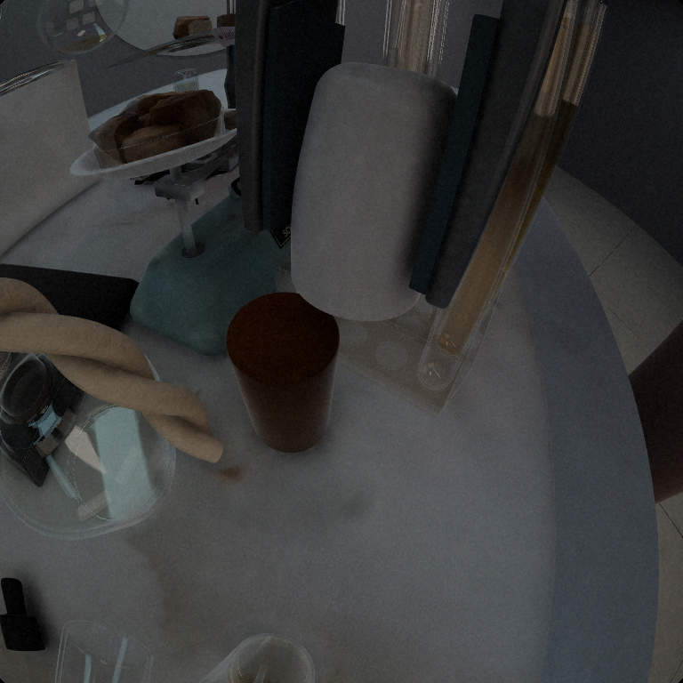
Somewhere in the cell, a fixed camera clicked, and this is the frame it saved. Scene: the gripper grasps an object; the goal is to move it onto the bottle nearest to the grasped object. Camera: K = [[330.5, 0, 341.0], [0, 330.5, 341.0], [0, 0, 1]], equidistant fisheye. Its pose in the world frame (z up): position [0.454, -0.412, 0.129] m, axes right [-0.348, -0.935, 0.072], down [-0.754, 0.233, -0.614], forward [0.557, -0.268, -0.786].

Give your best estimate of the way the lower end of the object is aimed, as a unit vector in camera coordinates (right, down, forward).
[-0.11, 0.66, 0.74]
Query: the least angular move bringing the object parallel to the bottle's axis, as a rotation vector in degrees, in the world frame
[-3, -3, 0]
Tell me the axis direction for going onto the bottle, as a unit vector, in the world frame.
[0.00, 0.00, -1.00]
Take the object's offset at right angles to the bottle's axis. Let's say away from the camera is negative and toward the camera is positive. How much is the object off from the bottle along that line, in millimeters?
+1.3 mm
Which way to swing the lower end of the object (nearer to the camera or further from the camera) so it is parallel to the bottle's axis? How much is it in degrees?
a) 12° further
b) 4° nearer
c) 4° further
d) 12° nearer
c
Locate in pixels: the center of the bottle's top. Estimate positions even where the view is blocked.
(280, 327)
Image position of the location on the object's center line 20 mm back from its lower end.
(371, 193)
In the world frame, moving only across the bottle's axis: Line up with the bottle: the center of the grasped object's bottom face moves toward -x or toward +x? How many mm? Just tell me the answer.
+x, 7.0 mm
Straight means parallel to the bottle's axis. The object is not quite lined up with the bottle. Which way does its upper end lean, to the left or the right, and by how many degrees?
To the right, 2°
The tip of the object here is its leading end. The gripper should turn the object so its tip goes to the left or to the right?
So the tip goes to the right.
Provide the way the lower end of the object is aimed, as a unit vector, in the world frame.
[-0.05, 0.06, -1.00]
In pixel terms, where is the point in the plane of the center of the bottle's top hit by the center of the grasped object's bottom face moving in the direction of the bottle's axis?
(349, 332)
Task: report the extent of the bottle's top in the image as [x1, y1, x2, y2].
[226, 289, 336, 374]
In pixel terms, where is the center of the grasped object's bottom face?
(357, 275)
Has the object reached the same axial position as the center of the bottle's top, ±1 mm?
no
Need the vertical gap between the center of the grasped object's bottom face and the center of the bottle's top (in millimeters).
19.9 mm
